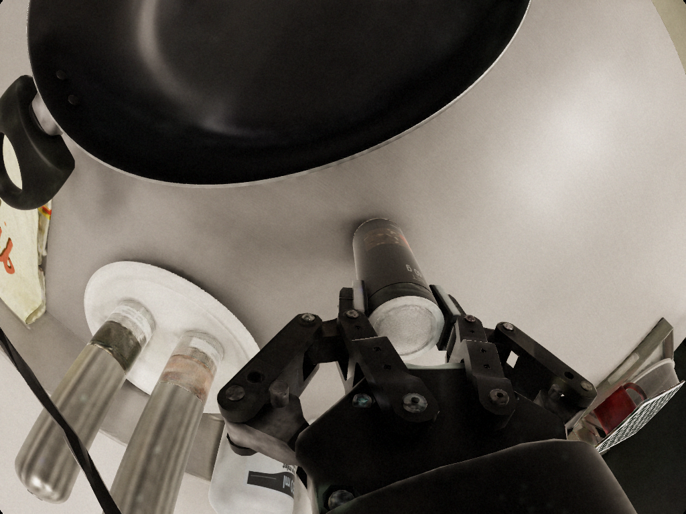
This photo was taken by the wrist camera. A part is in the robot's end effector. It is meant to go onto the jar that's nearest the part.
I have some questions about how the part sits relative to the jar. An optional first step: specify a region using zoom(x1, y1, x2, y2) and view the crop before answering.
zoom(330, 250, 460, 380)
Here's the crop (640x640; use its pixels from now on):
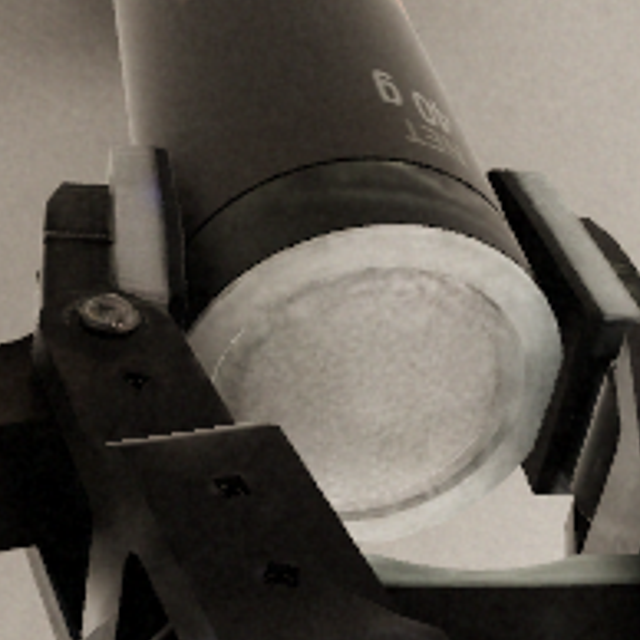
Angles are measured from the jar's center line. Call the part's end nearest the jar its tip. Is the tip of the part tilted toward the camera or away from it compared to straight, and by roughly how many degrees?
Away from the camera, 4°
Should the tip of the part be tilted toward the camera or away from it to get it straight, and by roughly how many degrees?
Toward the camera, 4°
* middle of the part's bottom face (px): x=344, y=327
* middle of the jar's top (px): x=342, y=314
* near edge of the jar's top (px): x=299, y=165
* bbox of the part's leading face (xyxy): [153, 160, 527, 469]
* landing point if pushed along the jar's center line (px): x=341, y=314
